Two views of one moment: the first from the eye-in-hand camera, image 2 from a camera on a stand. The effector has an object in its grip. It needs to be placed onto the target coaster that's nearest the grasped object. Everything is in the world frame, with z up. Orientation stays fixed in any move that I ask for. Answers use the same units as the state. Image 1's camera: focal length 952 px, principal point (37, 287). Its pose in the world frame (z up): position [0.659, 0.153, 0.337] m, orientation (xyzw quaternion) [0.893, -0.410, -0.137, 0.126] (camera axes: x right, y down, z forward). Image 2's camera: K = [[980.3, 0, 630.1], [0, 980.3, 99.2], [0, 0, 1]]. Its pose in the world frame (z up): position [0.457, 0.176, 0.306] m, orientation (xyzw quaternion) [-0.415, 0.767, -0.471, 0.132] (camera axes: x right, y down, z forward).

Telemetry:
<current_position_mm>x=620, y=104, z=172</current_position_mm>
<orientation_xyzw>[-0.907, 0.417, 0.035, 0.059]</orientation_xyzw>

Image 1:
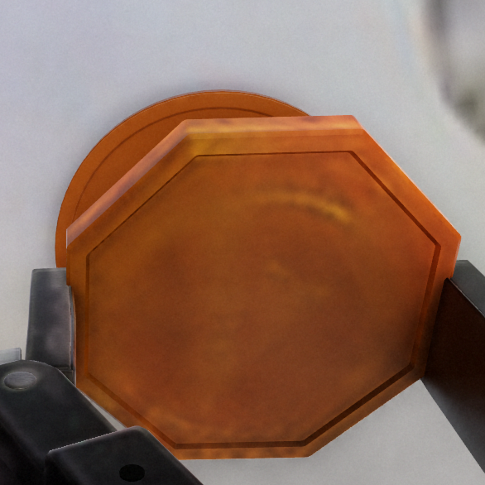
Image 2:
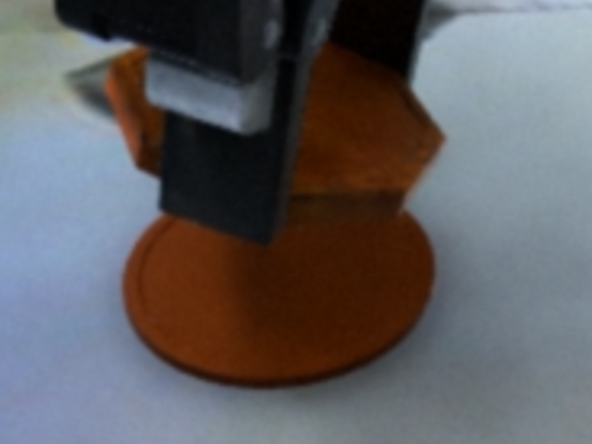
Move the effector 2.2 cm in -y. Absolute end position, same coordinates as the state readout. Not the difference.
x=620, y=82, z=172
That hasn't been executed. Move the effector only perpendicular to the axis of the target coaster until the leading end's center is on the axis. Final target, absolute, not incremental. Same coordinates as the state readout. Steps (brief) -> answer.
Now at x=620, y=104, z=172
Move by x=-6, y=1, z=0
x: 620 - 6 = 614
y: 104 + 1 = 105
z: 172 + 0 = 172
Final answer: x=614, y=105, z=172
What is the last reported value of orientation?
[-0.907, 0.417, 0.035, 0.059]
